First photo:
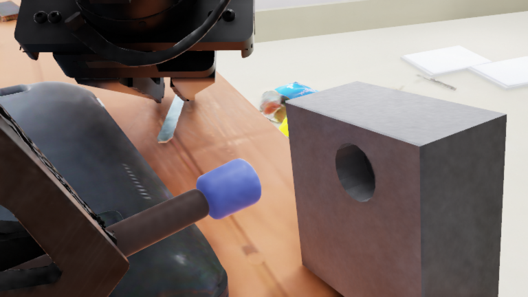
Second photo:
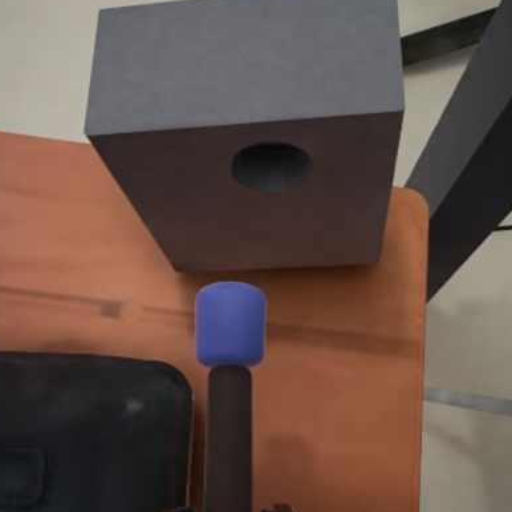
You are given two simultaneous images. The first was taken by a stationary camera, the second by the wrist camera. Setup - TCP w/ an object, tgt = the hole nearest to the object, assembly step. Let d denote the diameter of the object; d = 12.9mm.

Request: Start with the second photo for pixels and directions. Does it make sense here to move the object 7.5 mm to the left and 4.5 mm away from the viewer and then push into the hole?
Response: Not yet. That move goes the wrong way. Tilt the object's rear end 7° toward the viewer, pivoting on its leading end. Move the object 7.5 mm to the right and 4.5 mm away from the viewer. Then guide it straight in.
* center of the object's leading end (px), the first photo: (252, 177)
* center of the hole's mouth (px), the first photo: (354, 172)
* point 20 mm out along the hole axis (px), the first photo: (296, 194)
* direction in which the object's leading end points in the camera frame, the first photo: [0.84, -0.38, 0.39]
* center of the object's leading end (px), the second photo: (231, 288)
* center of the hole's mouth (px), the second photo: (271, 168)
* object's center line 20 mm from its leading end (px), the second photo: (229, 396)
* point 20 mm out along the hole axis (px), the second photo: (270, 256)
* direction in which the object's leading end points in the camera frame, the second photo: [0.00, -0.98, 0.18]
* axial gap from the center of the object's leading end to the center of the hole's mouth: 28.9 mm
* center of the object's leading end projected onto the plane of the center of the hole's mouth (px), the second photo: (235, 154)
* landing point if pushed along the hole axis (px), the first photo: (338, 148)

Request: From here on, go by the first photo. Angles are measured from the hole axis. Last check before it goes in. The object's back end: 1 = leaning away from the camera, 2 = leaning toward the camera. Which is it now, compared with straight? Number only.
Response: 1
